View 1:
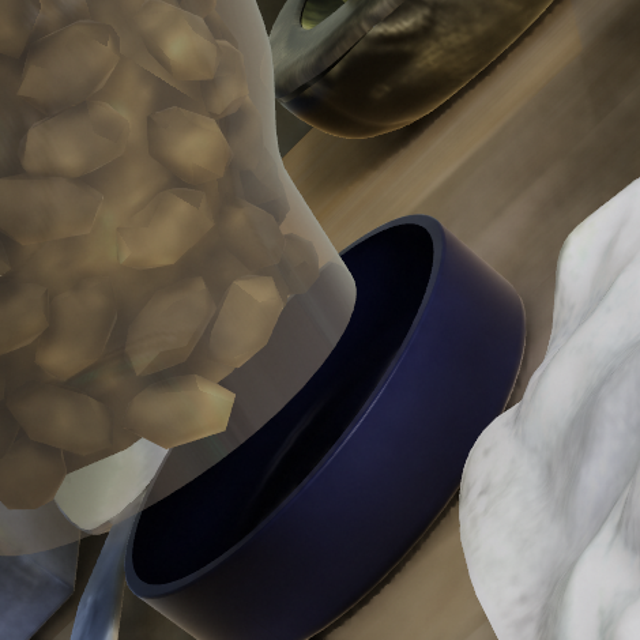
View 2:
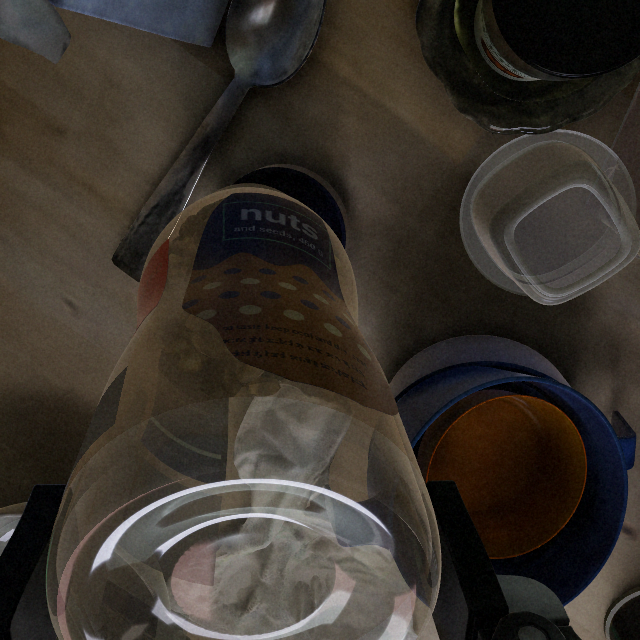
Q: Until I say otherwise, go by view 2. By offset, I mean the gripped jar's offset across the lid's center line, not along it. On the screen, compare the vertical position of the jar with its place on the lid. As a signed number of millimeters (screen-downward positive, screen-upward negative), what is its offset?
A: +2.6 mm
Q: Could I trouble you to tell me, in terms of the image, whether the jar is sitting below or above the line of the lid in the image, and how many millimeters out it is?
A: Below, 2.6 mm
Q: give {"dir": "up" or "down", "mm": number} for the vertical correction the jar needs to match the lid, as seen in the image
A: {"dir": "up", "mm": 2.6}
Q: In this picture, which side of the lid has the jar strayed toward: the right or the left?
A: It has strayed toward the left.
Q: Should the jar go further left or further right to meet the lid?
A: right
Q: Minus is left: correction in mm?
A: 10.8 mm
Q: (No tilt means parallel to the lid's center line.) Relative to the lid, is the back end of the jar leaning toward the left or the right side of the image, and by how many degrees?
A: Toward the right side, 14 degrees
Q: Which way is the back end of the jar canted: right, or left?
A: It's canted right.
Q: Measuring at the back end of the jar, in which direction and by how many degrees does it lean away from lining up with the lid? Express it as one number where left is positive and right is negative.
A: -14°
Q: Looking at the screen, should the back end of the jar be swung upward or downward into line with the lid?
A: upward
